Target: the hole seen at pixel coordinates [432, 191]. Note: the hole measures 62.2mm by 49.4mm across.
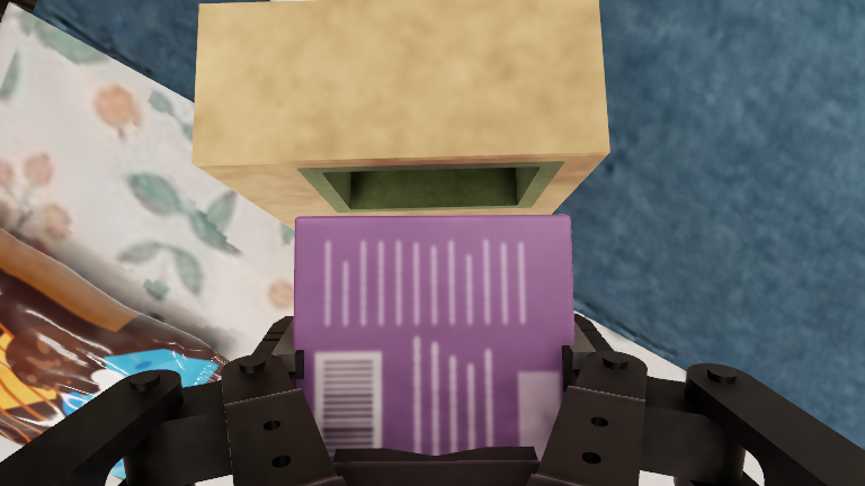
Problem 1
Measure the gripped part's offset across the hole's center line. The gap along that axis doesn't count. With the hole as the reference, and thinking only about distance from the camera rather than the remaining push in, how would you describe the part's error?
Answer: Closer to the camera than the target

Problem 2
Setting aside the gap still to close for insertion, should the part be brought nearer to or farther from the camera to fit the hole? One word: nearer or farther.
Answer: farther

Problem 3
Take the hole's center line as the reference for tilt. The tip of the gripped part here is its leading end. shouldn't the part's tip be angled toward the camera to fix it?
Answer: no
